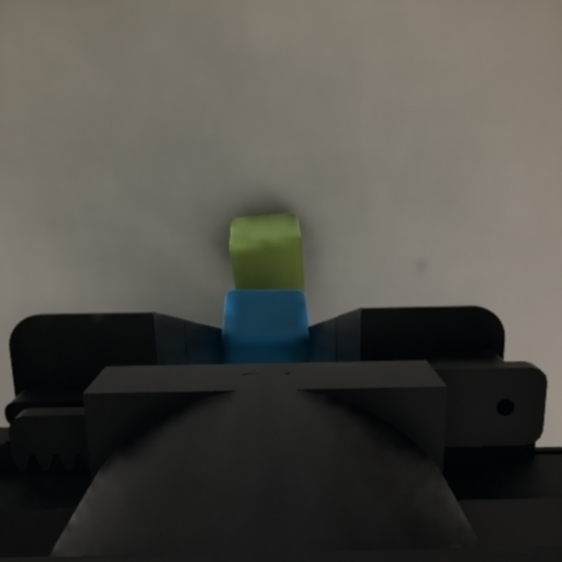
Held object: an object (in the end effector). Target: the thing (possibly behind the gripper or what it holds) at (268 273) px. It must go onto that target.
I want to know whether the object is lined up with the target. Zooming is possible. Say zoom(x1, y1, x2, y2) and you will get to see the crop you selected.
zoom(180, 200, 390, 410)
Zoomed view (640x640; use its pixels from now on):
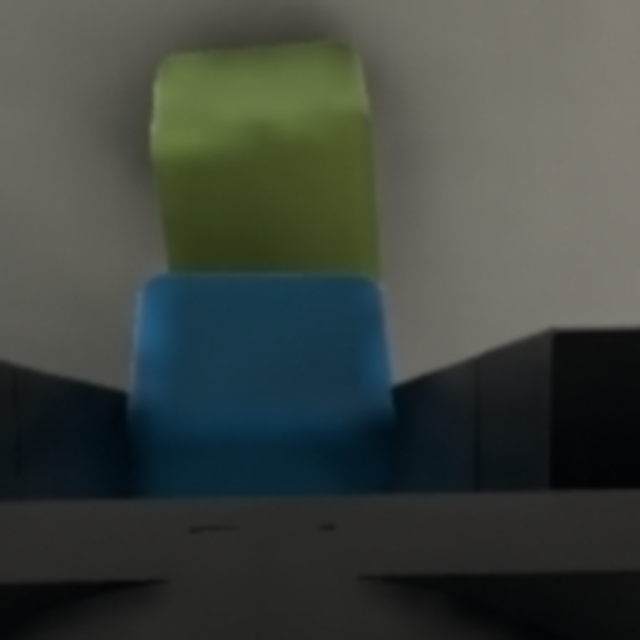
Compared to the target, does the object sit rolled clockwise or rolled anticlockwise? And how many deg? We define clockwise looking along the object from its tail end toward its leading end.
Clockwise, 6°
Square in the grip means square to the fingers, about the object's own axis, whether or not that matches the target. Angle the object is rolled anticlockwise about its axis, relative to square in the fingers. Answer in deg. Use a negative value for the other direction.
-2
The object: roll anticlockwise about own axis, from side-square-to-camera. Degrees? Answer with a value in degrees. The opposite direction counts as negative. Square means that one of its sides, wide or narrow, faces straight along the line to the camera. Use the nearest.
-1
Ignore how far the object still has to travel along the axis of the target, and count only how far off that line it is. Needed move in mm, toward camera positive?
6 mm
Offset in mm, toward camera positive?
-6 mm
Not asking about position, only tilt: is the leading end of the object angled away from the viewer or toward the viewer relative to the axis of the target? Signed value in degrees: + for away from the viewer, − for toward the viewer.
-5
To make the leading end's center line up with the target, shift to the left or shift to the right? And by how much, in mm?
Right, 2 mm
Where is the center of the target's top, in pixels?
[269, 222]
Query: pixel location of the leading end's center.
[259, 357]
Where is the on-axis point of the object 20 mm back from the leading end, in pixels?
[261, 476]
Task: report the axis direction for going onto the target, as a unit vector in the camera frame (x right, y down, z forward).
[-0.05, -0.49, 0.87]
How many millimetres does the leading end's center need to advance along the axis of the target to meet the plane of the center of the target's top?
21 mm
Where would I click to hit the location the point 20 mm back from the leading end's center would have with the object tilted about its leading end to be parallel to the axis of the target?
[264, 463]
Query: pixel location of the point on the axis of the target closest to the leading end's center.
[274, 310]
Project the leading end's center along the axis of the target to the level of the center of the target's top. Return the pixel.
[256, 266]
